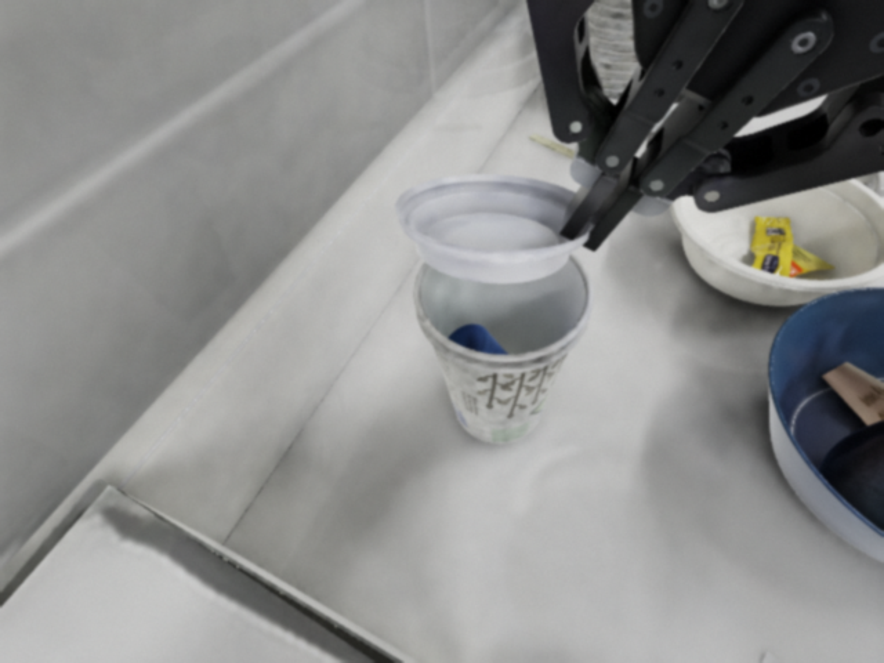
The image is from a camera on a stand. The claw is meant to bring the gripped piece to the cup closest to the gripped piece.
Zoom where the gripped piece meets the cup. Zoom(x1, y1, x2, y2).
zoom(290, 120, 670, 500)
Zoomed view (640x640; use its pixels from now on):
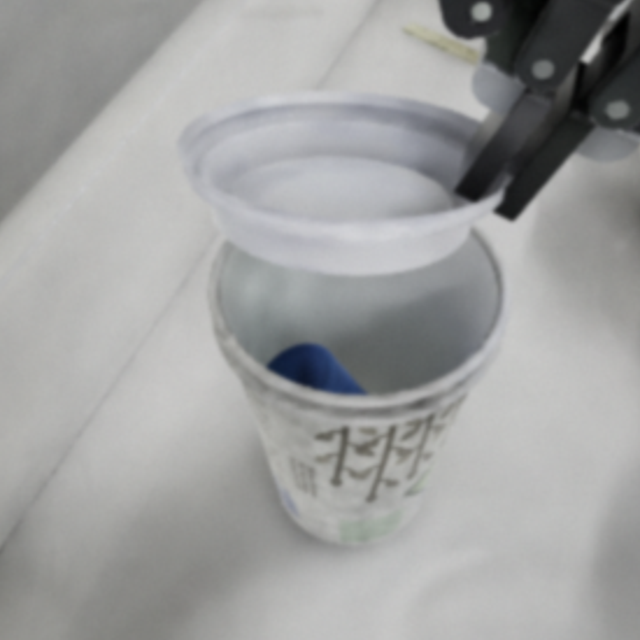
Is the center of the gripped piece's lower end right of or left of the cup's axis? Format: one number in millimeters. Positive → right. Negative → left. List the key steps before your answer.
Bottom at [339, 212], cup at [356, 278]
Gap along the axis ≈ 18.9 mm
Pushed straight in, it lands at [339, 258]
Its miss has a component of 18.1 px left
Scale that way ≈ 3.32 px/mm
Offset = 18.1 / 3.32 = 5.5 mm
So: -5.5
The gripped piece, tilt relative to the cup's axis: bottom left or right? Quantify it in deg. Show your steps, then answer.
Bottom at [339, 212]
20 mm back along its center line: [345, 145]
If it were straight, that would be at [340, 156]
The difference has a component of 4.4 px right
At about 3.71 px/mm, that's 4.4 / 3.71 = 1.2 mm
Its top leans asin(1.2 / 20) = 3° that way, so its bottom points left
So: left, 3°
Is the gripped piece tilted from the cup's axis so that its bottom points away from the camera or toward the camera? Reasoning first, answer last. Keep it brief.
If it were straight, the gripped piece would be seen about 47° from end-on
It's seen about 65° from end-on
Its top leans 65 - 47 = 18° away from the camera, so its bottom points toward the camera
So: toward
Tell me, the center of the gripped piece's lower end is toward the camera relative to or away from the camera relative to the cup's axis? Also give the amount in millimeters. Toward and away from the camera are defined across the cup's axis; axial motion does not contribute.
away, 8.2 mm
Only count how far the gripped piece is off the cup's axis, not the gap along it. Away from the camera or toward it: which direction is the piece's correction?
Toward the camera.
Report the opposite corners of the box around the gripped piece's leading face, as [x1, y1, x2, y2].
[211, 162, 470, 276]
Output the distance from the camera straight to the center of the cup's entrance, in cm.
24.6 cm
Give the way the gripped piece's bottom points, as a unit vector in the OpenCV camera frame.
[-0.02, 0.81, 0.58]
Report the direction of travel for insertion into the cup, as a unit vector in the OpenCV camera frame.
[0.07, 0.61, 0.79]
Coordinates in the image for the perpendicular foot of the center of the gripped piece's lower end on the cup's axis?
[358, 232]
